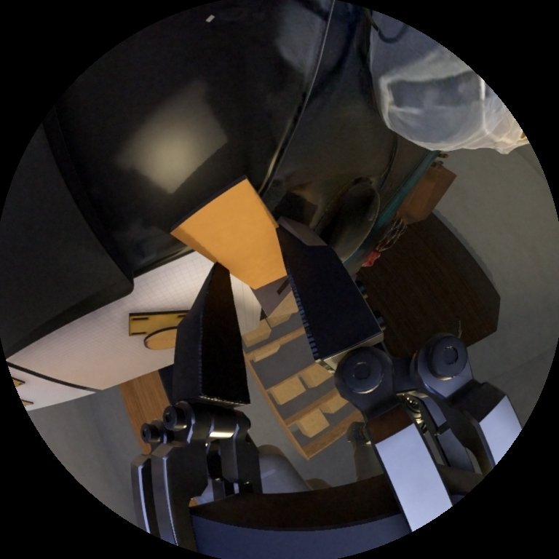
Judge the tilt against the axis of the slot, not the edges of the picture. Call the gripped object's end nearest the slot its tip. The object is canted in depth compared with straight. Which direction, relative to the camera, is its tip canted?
Away from the camera
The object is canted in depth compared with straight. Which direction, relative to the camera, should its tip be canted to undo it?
Toward the camera
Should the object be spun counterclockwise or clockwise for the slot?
Counterclockwise
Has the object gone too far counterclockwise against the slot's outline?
No
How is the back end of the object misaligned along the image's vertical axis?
Tilted up
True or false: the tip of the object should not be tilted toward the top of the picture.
False
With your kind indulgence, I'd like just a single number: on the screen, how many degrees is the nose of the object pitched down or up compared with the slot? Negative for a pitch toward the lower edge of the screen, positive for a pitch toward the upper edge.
-22°
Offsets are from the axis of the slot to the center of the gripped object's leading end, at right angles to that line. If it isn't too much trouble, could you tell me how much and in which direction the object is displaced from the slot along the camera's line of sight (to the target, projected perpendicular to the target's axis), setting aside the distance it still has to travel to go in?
5.9 mm toward the camera
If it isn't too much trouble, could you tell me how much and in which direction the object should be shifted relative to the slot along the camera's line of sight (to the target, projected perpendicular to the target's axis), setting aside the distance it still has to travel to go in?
5.9 mm away from the camera
